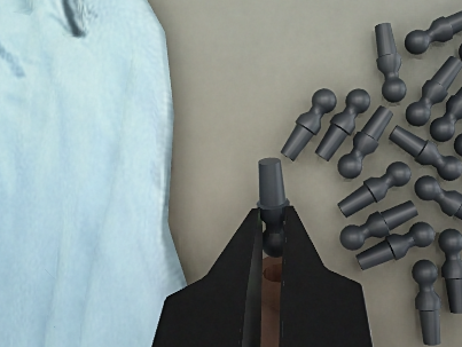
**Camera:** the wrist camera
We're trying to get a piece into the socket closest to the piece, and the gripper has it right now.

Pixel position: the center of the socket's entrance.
(280, 272)

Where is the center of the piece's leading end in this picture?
(277, 255)

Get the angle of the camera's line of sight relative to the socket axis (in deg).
59

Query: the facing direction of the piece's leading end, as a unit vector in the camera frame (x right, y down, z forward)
[0.05, 0.94, 0.33]

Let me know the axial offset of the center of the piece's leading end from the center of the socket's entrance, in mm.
4.6

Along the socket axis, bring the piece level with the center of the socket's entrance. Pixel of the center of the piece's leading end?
(278, 273)

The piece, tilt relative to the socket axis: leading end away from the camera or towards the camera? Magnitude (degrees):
1° away
